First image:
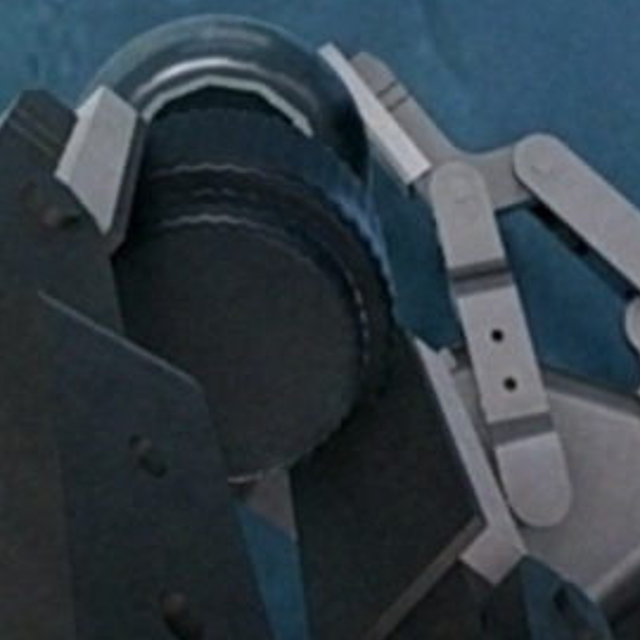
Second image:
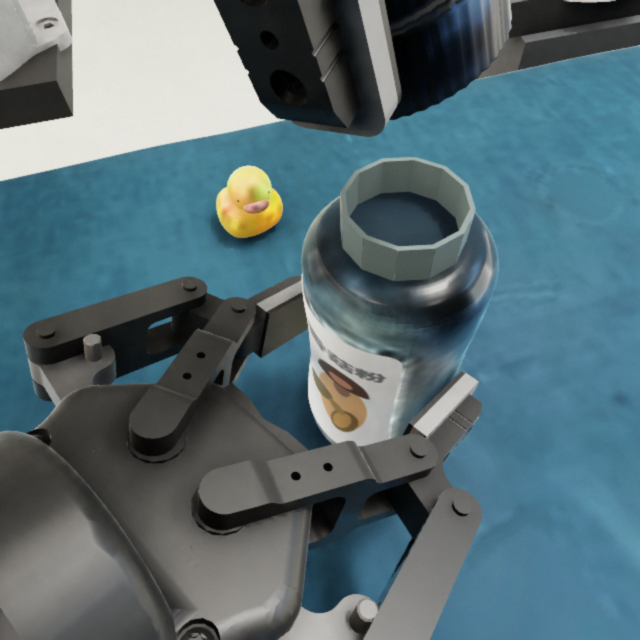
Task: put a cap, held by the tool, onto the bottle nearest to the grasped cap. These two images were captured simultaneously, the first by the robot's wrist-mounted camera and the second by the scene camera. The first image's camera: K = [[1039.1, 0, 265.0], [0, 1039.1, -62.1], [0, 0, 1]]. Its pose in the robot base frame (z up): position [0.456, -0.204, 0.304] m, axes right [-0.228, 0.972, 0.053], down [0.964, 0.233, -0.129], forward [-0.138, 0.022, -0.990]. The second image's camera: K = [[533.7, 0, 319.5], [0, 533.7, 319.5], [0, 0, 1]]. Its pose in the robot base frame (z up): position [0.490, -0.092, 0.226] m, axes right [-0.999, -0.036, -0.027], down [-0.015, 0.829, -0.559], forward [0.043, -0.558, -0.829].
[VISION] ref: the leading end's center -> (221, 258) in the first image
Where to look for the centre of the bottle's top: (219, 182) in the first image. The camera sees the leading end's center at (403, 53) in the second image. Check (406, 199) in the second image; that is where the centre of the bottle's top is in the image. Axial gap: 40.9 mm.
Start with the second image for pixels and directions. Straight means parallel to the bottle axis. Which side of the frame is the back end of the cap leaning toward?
Left
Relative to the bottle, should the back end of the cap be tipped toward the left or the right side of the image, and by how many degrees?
Toward the right side, 20 degrees
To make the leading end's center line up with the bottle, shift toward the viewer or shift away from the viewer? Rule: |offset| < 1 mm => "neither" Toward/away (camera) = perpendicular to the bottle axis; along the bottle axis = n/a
away
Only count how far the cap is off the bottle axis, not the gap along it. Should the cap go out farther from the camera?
Yes
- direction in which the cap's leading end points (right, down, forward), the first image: [0.03, -0.22, 0.98]
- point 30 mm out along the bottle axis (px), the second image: (421, 98)
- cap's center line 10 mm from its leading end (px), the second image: (389, 4)
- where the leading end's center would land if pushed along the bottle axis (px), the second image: (387, 203)
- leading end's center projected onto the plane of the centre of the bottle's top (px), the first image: (218, 215)
